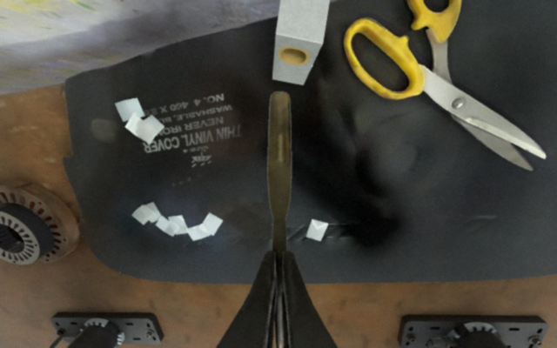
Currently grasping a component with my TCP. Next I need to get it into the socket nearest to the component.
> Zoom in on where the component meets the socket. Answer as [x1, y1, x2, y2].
[190, 0, 420, 230]
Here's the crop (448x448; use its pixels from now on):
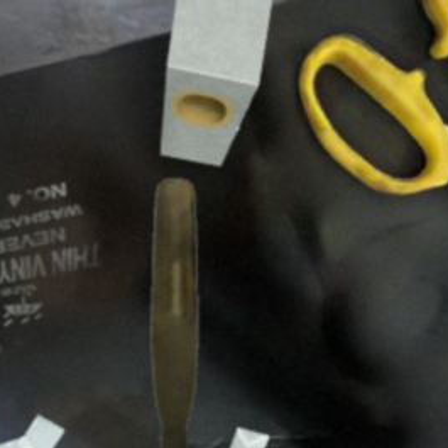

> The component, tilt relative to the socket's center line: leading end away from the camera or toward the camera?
Away

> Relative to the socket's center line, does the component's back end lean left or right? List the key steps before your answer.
Leading end at (175, 185)
50 mm back along its center line: (174, 345)
If it were straight, that would be at (150, 345)
The difference has a component of 23.0 px right
At about 3.33 px/mm, that's 23.0 / 3.33 = 6.9 mm
Its back end leans asin(6.9 / 50) = 8° that way, so its leading end points left
So: Right

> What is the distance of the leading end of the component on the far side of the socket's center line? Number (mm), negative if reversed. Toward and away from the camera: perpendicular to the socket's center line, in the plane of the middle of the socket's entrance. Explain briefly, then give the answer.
Leading end at (175, 185), socket at (201, 110)
Gap along the axis ≈ 30.7 mm
Pushed straight in, it lands at (190, 84)
Its miss has a component of 22.9 px toward the camera
Scale that way ≈ 2.03 px/mm
Offset = 22.9 / 2.03 = 11.3 mm
So: -11.3
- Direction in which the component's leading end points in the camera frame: [0.01, -0.99, 0.15]
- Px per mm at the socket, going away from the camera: 1.8
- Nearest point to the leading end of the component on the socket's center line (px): (187, 200)
